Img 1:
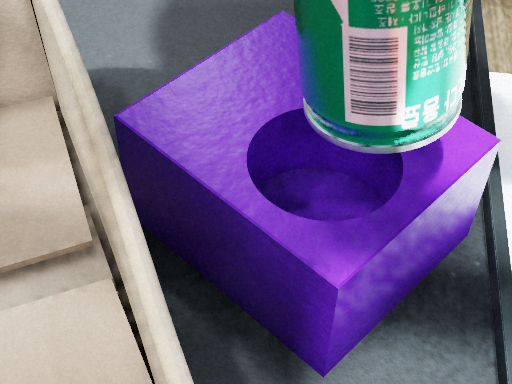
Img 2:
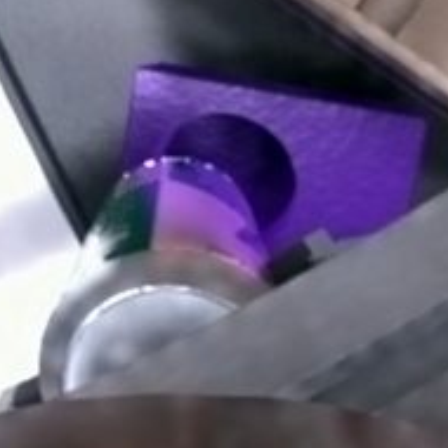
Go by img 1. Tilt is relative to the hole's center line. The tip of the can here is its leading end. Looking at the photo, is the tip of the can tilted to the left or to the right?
To the right.
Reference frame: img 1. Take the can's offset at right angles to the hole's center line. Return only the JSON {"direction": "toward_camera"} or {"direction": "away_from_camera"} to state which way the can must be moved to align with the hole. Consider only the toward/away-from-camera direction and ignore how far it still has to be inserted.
{"direction": "toward_camera"}
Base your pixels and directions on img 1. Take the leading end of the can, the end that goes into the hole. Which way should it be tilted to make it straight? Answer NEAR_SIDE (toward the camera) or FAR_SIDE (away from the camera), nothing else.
FAR_SIDE
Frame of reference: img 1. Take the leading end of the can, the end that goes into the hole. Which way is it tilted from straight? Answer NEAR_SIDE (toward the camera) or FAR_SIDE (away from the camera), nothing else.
NEAR_SIDE
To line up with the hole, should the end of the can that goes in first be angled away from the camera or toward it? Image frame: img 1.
away
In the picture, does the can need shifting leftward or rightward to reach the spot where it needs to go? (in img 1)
It needs shifting leftward.
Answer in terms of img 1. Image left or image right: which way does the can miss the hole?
Image right
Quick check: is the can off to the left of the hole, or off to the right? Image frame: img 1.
It's off to the right.
